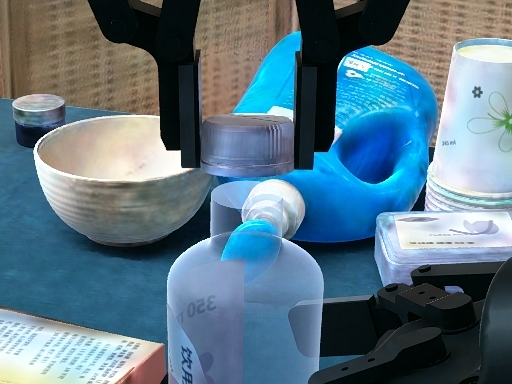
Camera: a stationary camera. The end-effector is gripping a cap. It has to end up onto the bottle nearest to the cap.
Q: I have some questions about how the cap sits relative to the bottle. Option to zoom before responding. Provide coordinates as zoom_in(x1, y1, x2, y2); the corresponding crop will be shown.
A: zoom_in(180, 90, 340, 250)
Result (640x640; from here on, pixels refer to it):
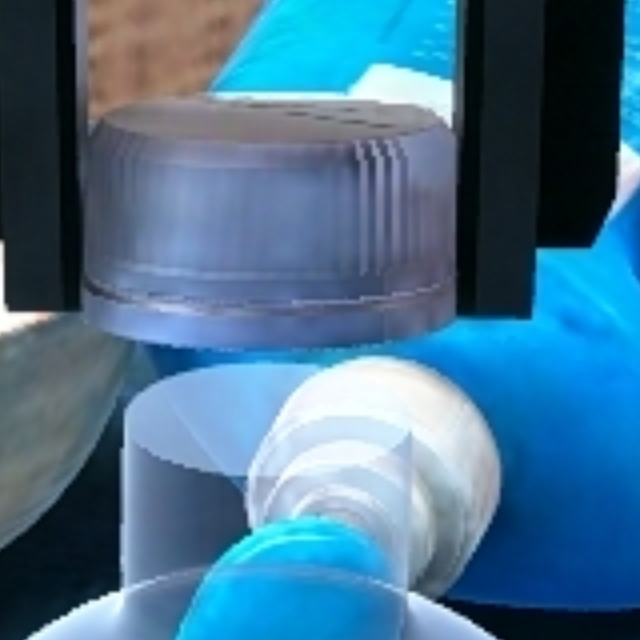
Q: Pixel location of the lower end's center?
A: (270, 314)
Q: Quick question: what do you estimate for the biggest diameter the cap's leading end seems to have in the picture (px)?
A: 377 px
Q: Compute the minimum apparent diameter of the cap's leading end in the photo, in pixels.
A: 72 px
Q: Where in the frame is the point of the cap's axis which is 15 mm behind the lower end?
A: (270, 144)
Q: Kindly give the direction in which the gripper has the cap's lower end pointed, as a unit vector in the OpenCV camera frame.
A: [0.00, 0.98, 0.21]
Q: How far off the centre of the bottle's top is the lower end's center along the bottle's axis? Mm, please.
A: 7.7 mm
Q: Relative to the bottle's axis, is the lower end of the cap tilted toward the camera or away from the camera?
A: toward
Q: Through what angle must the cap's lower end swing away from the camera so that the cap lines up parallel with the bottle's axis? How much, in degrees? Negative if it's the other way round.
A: 11
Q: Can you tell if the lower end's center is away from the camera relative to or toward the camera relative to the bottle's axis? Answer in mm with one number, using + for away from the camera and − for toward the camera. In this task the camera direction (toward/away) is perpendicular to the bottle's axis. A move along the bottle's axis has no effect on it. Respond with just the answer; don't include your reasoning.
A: 4.9
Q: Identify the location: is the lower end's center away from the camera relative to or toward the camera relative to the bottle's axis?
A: away
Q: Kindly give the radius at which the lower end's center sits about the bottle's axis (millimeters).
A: 4.9 mm
